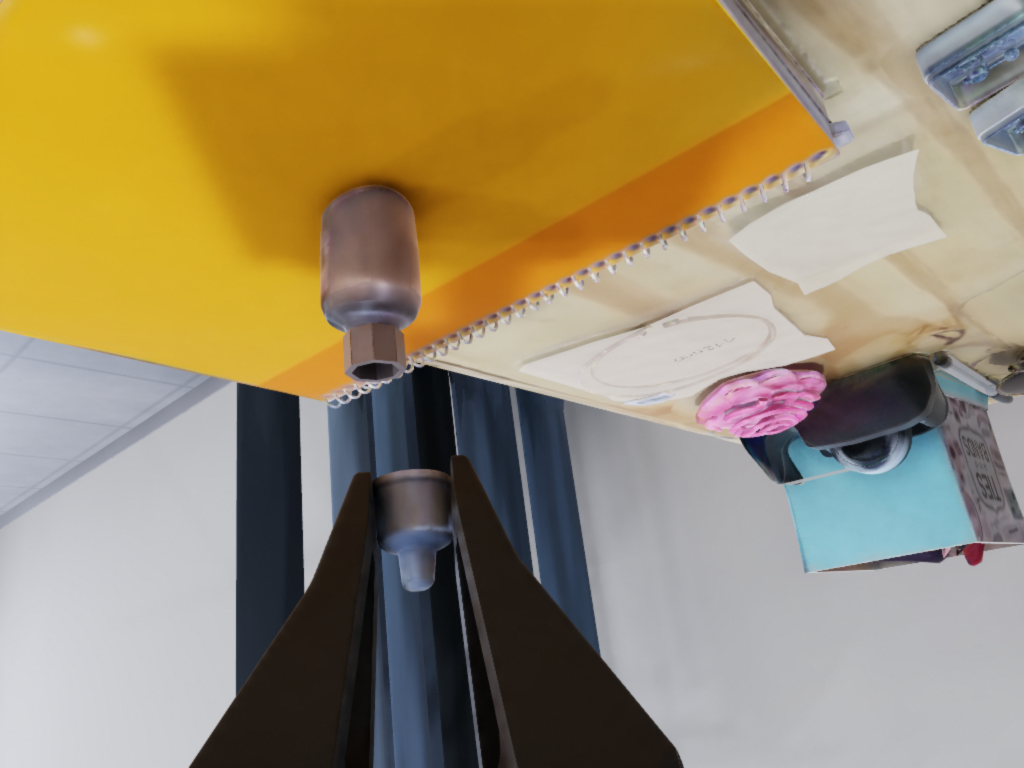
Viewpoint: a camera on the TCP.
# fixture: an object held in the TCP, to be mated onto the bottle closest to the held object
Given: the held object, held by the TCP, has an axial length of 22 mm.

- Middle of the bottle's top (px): (375, 371)
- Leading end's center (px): (411, 483)
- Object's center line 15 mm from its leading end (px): (415, 553)
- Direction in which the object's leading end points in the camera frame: [-0.13, -0.88, 0.46]
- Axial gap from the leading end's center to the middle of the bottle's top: 23 mm
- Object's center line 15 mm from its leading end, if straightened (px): (416, 555)
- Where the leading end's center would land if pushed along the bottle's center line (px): (403, 380)

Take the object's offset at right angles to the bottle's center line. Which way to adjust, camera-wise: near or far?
Near.

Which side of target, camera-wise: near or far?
Far.

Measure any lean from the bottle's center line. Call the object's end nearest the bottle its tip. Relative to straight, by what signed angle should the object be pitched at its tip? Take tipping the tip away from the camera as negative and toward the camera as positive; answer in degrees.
+7.4°

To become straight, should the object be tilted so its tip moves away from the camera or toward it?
It should be tilted so its tip moves toward the camera.
